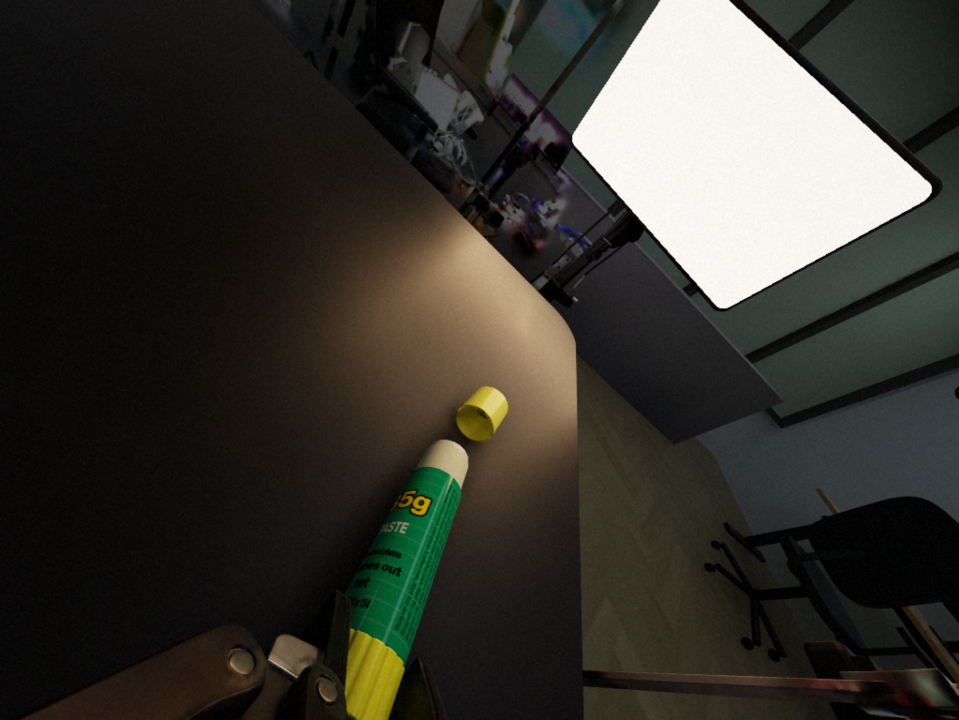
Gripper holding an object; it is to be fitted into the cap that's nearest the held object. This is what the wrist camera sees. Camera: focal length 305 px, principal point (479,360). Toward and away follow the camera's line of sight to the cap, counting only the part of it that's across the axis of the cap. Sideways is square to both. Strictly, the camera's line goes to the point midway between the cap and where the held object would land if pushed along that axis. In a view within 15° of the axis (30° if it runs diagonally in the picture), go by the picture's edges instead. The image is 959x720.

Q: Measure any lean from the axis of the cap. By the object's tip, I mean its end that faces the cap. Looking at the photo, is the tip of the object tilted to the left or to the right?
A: To the left.
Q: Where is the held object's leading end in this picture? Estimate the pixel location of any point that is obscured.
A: (448,455)
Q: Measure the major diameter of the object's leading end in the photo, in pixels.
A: 41
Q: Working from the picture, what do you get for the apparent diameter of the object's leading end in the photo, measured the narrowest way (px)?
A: 29
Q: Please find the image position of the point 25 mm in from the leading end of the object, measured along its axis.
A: (434,488)
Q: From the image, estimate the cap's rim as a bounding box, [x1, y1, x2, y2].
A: [456, 406, 491, 440]
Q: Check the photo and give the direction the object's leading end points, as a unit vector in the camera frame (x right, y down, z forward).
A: [0.22, -0.43, 0.88]
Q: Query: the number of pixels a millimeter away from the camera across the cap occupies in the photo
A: 1.1
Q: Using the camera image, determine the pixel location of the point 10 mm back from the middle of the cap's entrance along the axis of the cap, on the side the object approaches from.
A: (467,431)
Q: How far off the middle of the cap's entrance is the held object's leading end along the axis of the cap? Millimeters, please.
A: 34.9 mm
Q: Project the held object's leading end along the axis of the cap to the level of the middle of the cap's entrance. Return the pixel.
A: (473,424)
